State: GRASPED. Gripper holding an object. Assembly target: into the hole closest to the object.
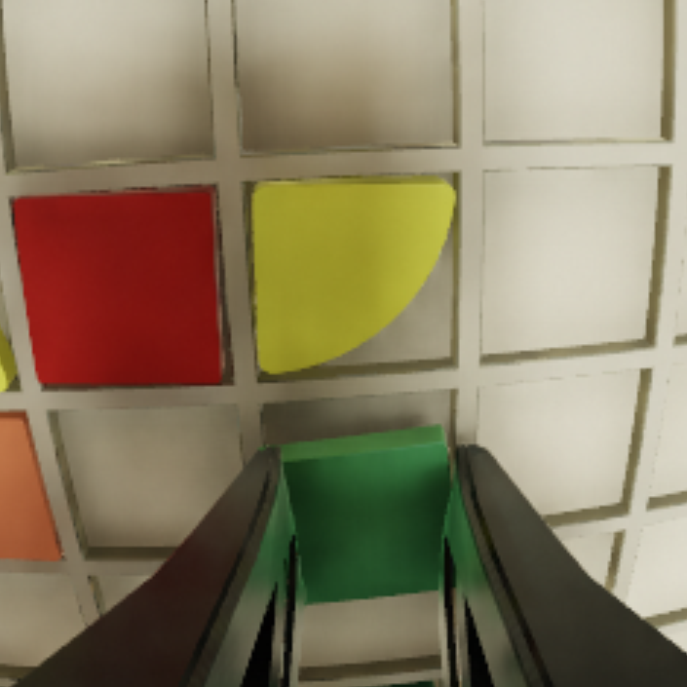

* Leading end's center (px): (362, 511)
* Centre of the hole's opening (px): (361, 479)
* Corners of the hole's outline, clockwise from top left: (259, 403), (456, 389), (450, 541), (275, 556)
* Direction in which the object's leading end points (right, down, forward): [0.02, -0.26, 0.96]
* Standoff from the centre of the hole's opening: 3.3 mm
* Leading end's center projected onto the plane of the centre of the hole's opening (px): (359, 497)

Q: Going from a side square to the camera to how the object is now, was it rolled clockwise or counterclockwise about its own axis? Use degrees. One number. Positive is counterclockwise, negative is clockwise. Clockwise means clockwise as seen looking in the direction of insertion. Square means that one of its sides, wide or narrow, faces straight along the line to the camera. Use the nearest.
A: 9

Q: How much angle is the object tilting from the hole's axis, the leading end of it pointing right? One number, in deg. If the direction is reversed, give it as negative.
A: 6

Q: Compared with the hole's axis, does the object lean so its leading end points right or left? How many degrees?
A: Right, 6°

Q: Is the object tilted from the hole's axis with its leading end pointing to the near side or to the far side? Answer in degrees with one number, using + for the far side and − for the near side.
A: 2

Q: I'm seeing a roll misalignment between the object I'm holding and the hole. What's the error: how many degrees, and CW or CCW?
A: 7° CCW

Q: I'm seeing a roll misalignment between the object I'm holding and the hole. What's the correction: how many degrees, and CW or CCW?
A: 7° CW

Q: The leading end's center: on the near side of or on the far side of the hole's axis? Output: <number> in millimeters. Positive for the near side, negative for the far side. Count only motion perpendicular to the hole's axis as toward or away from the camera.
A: -3.2

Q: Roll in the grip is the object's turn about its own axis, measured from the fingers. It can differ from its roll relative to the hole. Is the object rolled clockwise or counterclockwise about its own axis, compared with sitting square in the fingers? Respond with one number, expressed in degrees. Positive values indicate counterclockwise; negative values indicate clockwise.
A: 8
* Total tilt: 7°
